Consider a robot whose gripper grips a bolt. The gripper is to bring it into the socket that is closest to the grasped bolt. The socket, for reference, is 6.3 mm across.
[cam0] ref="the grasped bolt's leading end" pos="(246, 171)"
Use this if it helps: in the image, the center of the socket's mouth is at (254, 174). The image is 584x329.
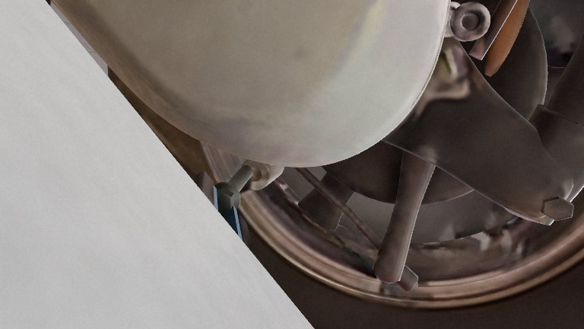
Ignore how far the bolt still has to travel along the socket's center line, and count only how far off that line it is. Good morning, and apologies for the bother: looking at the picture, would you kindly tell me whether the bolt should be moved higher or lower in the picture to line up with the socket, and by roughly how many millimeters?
Lower, by 4.5 mm

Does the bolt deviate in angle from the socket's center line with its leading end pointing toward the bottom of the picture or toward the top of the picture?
up

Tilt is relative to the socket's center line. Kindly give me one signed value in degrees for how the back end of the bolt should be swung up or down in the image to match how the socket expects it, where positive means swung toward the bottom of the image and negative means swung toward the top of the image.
-3.5°

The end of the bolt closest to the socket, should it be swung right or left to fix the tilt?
It should be swung right.

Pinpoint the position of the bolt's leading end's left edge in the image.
(239, 170)

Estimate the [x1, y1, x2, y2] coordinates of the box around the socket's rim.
[247, 167, 260, 181]

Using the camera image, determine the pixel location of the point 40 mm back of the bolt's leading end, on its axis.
(220, 203)

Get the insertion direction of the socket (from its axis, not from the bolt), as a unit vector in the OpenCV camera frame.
[0.25, -0.21, 0.95]

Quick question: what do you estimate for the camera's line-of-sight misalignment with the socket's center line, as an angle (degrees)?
23.2°

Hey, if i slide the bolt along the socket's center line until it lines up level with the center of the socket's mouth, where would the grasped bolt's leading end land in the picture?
(255, 165)

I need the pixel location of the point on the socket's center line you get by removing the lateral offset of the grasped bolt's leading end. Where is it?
(245, 181)
